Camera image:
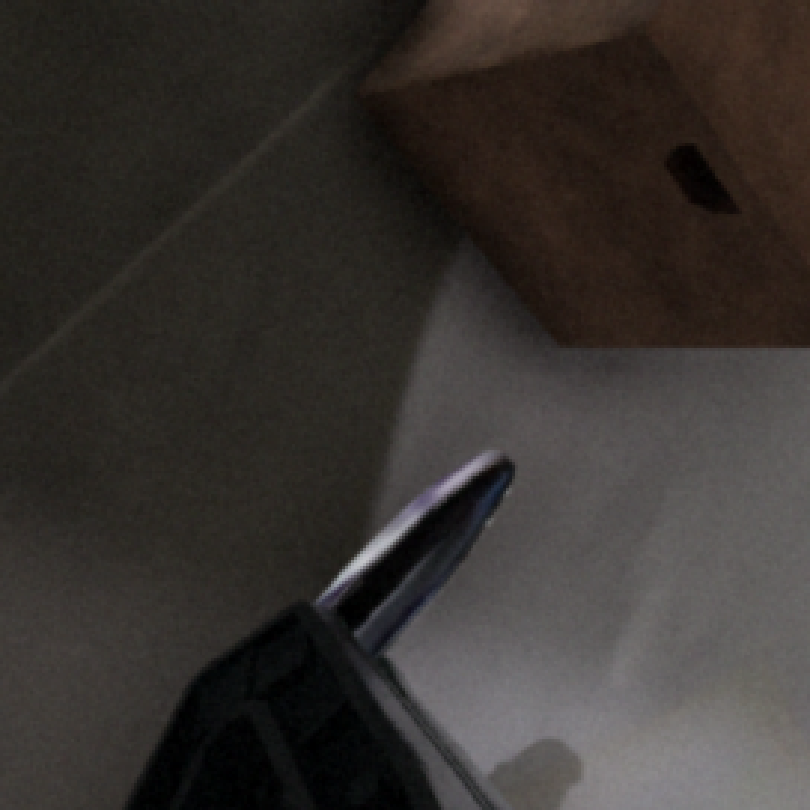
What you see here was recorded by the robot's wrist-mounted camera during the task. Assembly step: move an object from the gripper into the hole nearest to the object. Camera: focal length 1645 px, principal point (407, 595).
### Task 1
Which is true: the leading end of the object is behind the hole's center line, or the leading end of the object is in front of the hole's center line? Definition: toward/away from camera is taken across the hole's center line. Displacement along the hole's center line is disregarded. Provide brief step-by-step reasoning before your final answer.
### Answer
Leading end at (500, 454), hole at (697, 181)
Gap along the axis ≈ 33.6 mm
Pushed straight in, it lands at (703, 170)
Its miss has a component of 12.1 px toward the viewer
Scale that way ≈ 6.21 px/mm
Offset = 12.1 / 6.21 = 1.9 mm
Answer: in front
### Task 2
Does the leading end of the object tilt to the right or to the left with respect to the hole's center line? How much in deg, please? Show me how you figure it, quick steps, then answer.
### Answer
Leading end at (500, 454)
10 mm back along its center line: (422, 541)
If it were straight, that would be at (435, 545)
The difference has a component of 14.0 px to the left
At about 11.9 px/mm, that's 14.0 / 11.9 = 1.2 mm
Its back end leans asin(1.2 / 10) = 7° that way, so its leading end points to the right
Answer: 7° right
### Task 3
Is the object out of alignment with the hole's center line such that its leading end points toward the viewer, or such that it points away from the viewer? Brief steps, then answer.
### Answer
If it were straight, the object would be seen about 69° from end-on
It's seen about 81° from end-on
Its back end leans 81 - 69 = 12° away from the viewer, so its leading end points toward the viewer
Answer: toward
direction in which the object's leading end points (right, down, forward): [0.67, -0.74, 0.06]
